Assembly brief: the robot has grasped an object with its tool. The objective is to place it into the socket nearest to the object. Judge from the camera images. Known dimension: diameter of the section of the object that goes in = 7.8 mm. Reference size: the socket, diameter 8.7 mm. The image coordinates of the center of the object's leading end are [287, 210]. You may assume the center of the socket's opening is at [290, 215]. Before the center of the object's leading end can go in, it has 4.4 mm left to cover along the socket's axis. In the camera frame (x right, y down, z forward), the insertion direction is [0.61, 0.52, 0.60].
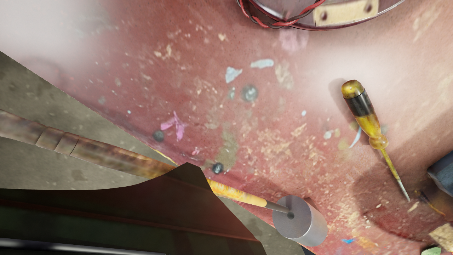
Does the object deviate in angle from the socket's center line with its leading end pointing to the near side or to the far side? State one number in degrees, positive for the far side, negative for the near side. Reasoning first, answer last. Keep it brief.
Leading end at [287, 210]
50 mm back along its center line: [264, 202]
If it were straight, that would be at [266, 197]
The difference has a component of 0.4 px to the far side
At about 0.85 px/mm, that's 0.4 / 0.85 = 0.5 mm
Its tail end leans asin(0.5 / 50) = 1° that way, so its leading end points to the near side
=> -1
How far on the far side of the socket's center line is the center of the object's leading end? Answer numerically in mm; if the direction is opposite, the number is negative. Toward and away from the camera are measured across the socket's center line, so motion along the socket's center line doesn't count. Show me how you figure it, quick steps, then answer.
Leading end at [287, 210], socket at [290, 215]
Gap along the axis ≈ 4.4 mm
Pushed straight in, it lands at [288, 211]
Its miss has a component of 3.9 px to the far side
Scale that way ≈ 0.83 px/mm
Offset = 3.9 / 0.83 = 4.7 mm
=> 4.7
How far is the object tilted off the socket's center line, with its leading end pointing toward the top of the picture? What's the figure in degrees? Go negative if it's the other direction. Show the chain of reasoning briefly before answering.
Leading end at [287, 210]
50 mm back along its center line: [264, 202]
If it were straight, that would be at [266, 197]
The difference has a component of 5.9 px toward the bottom of the picture
At about 0.98 px/mm, that's 5.9 / 0.98 = 6.0 mm
Its tail end leans asin(6.0 / 50) = 7° that way, so its leading end points toward the top of the picture
=> 7
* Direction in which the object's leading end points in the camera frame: [0.68, 0.41, 0.61]
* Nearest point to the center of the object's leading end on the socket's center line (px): [289, 214]
